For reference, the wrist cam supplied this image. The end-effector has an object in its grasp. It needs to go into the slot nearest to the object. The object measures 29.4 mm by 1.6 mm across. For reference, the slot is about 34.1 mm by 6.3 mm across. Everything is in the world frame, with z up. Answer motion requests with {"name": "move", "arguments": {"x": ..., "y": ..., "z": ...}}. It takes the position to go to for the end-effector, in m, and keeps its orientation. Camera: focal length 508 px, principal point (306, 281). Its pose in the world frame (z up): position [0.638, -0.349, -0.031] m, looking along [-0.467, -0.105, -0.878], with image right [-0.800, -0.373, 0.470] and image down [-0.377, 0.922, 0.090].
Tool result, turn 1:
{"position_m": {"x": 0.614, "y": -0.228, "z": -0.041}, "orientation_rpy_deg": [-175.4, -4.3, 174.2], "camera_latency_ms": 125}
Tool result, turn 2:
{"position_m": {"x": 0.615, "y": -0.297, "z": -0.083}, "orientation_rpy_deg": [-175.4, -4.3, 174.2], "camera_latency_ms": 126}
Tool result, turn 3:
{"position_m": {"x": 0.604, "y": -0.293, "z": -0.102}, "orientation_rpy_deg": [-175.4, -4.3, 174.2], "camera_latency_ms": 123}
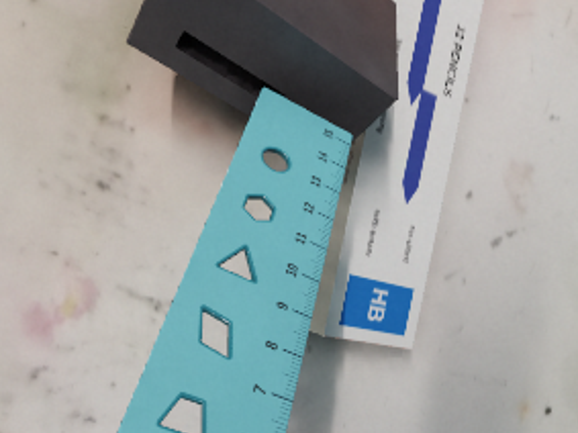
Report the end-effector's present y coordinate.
-0.293 m
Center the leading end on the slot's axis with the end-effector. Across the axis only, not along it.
{"name": "move", "arguments": {"x": 0.625, "y": -0.288, "z": -0.111}}
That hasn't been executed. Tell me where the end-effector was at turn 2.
{"x": 0.615, "y": -0.297, "z": -0.083}
